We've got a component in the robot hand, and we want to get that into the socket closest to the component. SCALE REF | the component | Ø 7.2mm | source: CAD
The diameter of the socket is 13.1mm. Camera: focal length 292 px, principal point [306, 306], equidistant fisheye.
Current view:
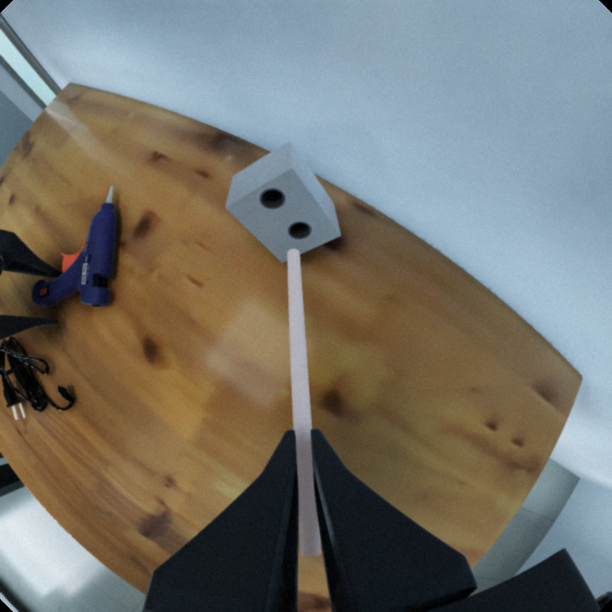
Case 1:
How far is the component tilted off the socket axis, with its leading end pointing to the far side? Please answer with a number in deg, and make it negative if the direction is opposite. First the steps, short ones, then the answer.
Leading end at [293, 252]
50 mm back along its center line: [296, 324]
If it were straight, that would be at [297, 327]
The difference has a component of 3.5 px to the near side
At about 1.05 px/mm, that's 3.5 / 1.05 = 3.3 mm
Its back end leans asin(3.3 / 50) = 4° that way, so its leading end points to the far side
Answer: 4
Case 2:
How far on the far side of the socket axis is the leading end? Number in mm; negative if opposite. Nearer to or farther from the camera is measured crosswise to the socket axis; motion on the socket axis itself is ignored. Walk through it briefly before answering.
Leading end at [293, 252], socket at [299, 230]
Gap along the axis ≈ 27.6 mm
Pushed straight in, it lands at [291, 222]
Its miss has a component of 8.5 px to the near side
Scale that way ≈ 1.15 px/mm
Offset = 8.5 / 1.15 = 7.4 mm
Answer: -7.4
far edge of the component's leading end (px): [293, 257]
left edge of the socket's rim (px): [289, 231]
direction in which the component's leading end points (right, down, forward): [-0.06, -0.79, 0.61]
